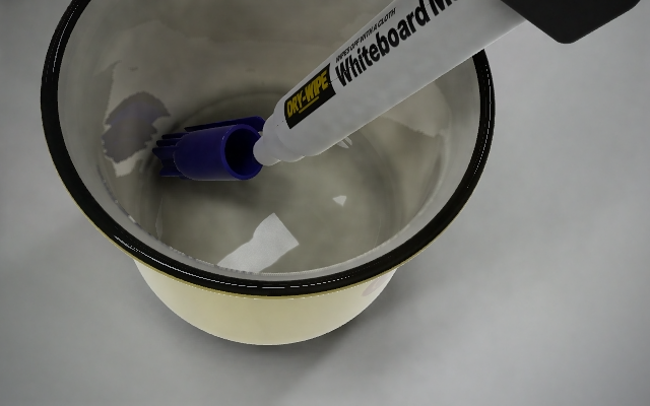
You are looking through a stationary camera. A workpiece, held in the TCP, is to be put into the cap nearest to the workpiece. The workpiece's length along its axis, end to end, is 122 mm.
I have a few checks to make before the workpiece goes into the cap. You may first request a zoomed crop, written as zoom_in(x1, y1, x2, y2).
zoom_in(120, 70, 340, 290)
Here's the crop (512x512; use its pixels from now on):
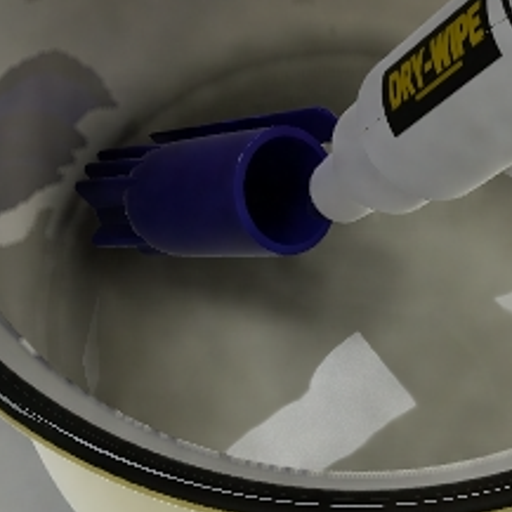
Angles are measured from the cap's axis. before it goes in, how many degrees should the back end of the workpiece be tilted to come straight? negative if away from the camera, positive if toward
-13°
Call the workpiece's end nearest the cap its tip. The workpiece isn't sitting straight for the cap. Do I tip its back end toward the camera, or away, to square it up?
Away
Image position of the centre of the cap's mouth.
(288,190)
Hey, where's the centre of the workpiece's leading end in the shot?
(313,211)
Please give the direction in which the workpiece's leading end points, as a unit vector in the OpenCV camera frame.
[-0.48, 0.24, 0.85]
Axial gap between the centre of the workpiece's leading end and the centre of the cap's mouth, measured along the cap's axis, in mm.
11.5 mm
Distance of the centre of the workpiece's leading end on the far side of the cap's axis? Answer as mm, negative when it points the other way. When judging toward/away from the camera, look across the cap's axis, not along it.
-5.5
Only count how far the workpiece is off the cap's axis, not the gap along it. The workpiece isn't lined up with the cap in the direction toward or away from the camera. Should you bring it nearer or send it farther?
Farther
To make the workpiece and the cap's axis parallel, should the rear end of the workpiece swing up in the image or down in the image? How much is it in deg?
Down, 16 deg
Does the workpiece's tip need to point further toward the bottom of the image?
No
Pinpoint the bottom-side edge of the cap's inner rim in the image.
(293,245)
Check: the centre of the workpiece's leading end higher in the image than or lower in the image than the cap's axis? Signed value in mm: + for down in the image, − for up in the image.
2.6
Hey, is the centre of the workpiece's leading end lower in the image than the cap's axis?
Yes
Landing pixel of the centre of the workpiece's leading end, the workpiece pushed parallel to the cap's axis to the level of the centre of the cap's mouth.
(253,215)
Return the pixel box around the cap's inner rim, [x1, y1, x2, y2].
[243, 136, 331, 245]
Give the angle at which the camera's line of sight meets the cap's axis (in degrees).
37 deg
